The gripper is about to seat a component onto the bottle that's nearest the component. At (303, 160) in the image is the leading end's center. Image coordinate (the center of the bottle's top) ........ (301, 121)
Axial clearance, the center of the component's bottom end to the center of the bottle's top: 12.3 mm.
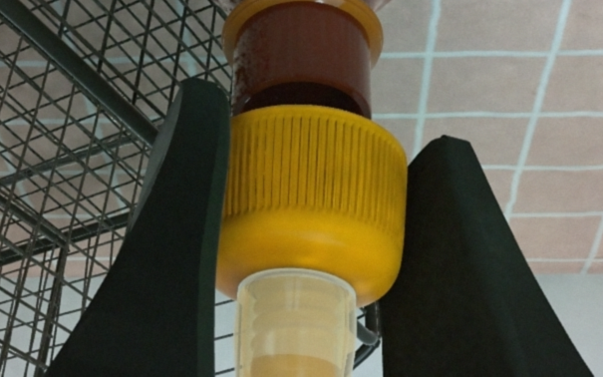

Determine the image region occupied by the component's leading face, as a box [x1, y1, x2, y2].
[201, 102, 406, 208]
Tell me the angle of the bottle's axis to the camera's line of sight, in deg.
52 degrees
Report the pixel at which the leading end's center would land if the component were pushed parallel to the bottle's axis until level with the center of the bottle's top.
(303, 99)
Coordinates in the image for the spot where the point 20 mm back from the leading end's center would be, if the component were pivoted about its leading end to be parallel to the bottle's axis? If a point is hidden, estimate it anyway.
(303, 275)
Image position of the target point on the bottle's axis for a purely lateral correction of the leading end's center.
(301, 181)
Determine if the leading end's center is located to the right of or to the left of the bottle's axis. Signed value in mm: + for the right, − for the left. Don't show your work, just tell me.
0.3
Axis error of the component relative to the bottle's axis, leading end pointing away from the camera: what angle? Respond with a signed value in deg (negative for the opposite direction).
-5
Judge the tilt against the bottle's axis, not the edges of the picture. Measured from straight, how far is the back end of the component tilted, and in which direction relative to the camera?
5°, away from the camera
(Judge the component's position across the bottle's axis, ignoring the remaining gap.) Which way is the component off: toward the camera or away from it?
Toward the camera, 5.9 mm.
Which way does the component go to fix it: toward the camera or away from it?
Away from the camera, 5.9 mm.
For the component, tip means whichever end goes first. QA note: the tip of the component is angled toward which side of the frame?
Right
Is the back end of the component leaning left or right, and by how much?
Left, 2°
